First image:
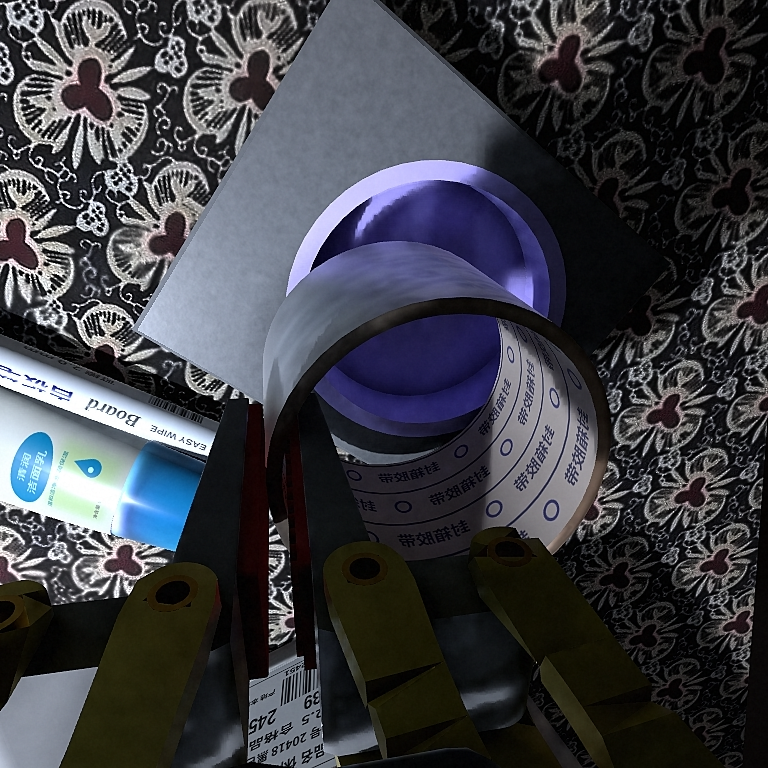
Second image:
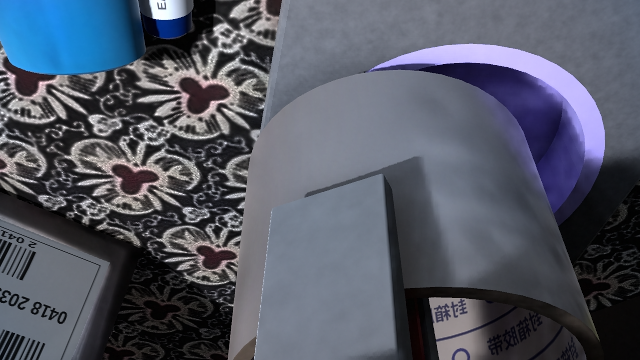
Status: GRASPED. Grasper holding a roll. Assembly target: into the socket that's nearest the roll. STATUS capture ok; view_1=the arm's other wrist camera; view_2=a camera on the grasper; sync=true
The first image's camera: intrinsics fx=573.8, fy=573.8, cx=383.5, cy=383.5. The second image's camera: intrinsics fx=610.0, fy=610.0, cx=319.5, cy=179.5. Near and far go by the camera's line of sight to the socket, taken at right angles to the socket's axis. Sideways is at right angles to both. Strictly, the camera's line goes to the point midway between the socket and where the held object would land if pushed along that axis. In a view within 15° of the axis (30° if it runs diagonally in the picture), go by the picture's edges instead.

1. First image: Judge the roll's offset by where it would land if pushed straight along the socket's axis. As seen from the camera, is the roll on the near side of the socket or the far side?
far
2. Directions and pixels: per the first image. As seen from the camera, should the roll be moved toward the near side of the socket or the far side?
near
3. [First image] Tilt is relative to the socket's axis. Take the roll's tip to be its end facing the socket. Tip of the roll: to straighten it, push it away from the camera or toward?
Away
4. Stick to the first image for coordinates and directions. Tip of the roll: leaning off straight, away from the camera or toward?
Toward
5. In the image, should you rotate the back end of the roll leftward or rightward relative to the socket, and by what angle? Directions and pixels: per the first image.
Leftward, 3°
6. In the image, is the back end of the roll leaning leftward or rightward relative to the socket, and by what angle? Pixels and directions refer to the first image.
Rightward, 3°
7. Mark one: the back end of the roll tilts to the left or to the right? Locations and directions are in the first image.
right
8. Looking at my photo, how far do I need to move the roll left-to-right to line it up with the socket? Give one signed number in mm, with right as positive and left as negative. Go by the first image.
+18.6 mm
